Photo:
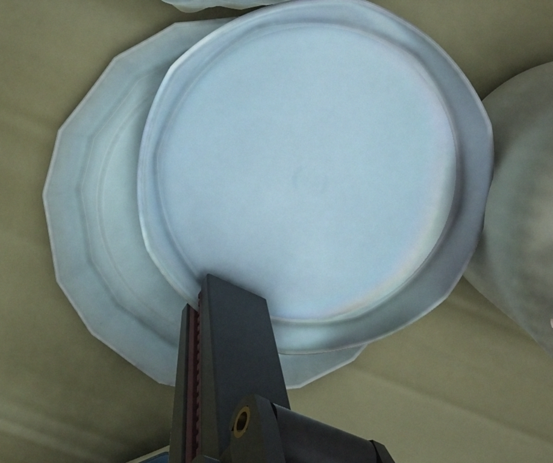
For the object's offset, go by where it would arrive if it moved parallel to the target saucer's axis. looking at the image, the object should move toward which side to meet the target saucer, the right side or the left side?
the left side
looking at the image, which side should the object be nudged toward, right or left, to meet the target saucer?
left
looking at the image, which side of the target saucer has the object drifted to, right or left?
right
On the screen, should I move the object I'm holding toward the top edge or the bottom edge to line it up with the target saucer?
bottom
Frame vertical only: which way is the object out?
Toward the top
